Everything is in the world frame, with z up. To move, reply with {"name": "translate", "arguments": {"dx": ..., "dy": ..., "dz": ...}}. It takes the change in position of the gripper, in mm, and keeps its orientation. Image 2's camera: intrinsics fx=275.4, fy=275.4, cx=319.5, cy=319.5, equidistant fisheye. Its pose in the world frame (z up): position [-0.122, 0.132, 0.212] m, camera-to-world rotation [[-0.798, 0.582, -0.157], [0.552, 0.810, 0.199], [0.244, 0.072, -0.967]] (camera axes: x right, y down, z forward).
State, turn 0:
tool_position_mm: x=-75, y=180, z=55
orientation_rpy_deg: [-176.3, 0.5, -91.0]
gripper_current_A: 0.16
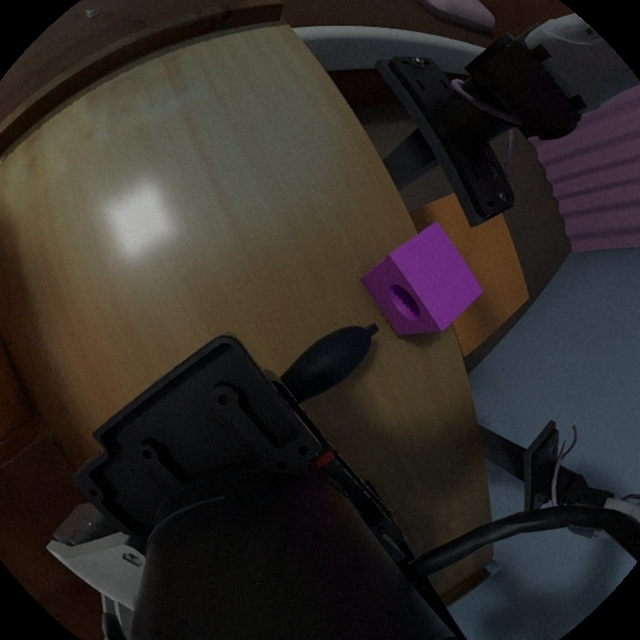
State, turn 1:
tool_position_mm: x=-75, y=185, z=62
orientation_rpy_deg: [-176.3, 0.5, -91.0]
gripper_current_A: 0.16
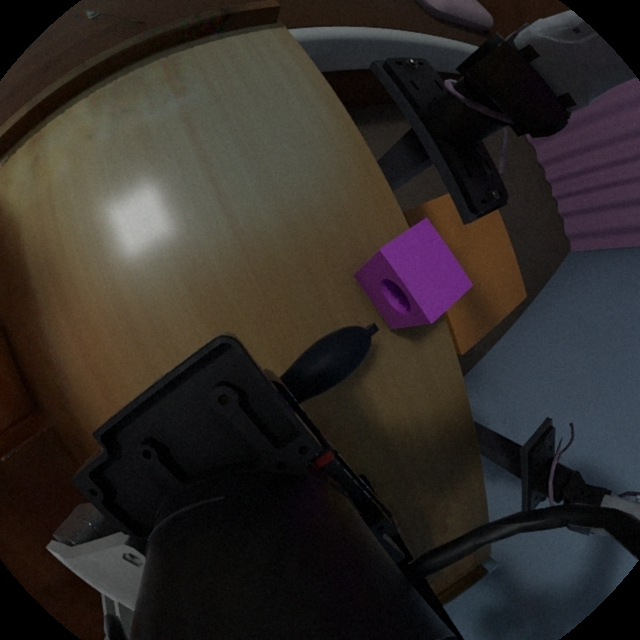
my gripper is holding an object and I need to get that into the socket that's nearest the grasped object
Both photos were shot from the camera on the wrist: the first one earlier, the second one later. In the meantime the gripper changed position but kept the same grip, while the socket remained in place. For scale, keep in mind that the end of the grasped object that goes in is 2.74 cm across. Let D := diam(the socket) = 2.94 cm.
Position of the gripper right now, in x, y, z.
x=-75, y=185, z=62
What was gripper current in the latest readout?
0.16 A
